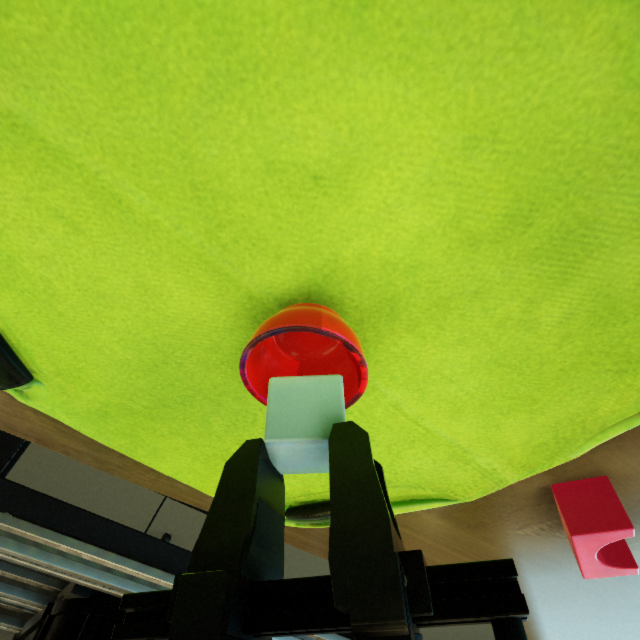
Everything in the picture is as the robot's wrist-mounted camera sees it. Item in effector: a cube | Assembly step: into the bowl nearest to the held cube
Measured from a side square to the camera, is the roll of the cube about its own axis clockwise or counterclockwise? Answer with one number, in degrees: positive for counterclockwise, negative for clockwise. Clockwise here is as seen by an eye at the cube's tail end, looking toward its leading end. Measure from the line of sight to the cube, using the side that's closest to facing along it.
+4
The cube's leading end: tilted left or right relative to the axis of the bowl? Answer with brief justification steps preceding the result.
Leading end at [307, 394]
20 mm back along its center line: [307, 447]
If it were straight, that would be at [301, 443]
The difference has a component of 6.8 px right
At about 3.19 px/mm, that's 6.8 / 3.19 = 2.1 mm
Its tail end leans asin(2.1 / 20) = 6° that way, so its leading end points left
So: Left
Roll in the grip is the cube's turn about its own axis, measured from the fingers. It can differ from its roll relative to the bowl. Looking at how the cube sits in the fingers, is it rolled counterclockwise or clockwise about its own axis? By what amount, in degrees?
Clockwise, 14°
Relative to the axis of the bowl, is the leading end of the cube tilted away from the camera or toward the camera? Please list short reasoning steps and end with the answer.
If it were straight, the cube would be seen about 49° from end-on
It's seen about 56° from end-on
Its tail end leans 56 - 49 = 7° away from the camera, so its leading end points toward the camera
So: Toward
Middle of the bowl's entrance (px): [303, 376]
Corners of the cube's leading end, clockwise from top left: [268, 376], [342, 373], [342, 410], [277, 413]
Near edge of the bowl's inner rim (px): [309, 332]
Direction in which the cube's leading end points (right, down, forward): [-0.02, -0.72, 0.69]
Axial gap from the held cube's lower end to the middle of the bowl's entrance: 7.8 mm
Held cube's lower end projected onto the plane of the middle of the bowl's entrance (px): [309, 378]
